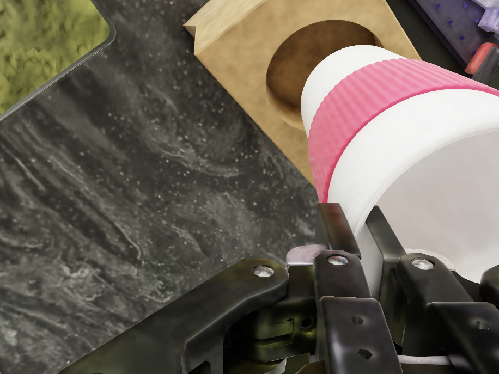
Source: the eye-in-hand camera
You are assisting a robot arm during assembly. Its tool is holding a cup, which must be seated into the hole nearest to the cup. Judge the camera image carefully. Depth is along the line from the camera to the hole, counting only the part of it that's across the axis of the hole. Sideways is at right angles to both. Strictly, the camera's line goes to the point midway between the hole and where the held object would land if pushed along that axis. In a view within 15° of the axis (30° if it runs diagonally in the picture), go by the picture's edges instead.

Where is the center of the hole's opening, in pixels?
[327, 80]
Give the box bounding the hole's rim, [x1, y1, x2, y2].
[265, 20, 389, 132]
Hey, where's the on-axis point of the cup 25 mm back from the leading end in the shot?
[367, 114]
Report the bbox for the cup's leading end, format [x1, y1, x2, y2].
[300, 44, 412, 152]
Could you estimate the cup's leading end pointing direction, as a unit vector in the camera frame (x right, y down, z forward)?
[-0.03, -0.41, 0.91]
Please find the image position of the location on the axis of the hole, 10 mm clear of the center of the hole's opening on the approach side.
[330, 87]
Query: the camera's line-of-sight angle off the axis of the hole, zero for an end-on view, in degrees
29°
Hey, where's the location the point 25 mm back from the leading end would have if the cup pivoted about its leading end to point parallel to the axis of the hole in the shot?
[366, 122]
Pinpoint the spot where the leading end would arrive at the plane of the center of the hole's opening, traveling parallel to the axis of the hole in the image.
[353, 95]
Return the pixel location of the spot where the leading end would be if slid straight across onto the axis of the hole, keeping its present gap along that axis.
[329, 85]
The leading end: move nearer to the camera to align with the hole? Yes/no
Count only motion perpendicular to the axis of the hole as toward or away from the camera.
yes
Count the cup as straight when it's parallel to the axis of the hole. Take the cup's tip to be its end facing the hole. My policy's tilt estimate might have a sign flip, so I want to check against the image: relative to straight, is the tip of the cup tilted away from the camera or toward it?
The tip is tilted away from the camera.
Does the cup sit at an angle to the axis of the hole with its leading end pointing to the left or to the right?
left
